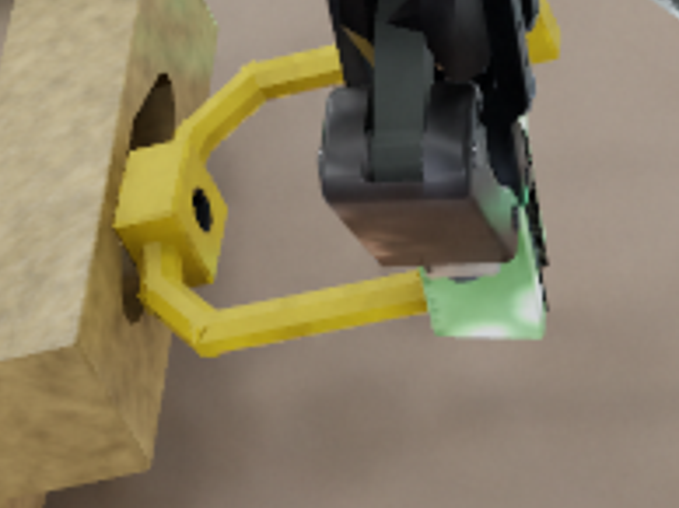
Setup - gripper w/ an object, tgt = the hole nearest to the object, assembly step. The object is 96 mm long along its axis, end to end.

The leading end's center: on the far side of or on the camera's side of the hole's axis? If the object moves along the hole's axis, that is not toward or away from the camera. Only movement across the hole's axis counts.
camera's side
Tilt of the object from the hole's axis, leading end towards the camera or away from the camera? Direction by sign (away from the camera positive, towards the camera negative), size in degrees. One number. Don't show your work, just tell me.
2
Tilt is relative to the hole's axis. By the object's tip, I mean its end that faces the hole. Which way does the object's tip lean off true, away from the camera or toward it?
Away
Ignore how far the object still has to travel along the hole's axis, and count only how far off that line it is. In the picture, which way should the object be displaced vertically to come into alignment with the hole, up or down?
Up
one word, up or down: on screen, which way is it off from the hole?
down
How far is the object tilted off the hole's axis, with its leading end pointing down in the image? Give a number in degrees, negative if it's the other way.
-1
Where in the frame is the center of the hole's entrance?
(149, 193)
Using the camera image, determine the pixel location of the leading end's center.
(139, 223)
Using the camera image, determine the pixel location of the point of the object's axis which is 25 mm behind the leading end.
(238, 202)
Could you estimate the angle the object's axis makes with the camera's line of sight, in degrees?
68
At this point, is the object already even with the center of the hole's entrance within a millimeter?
yes
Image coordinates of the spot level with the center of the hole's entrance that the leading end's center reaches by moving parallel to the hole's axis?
(135, 224)
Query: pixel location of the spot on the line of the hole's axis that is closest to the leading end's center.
(152, 192)
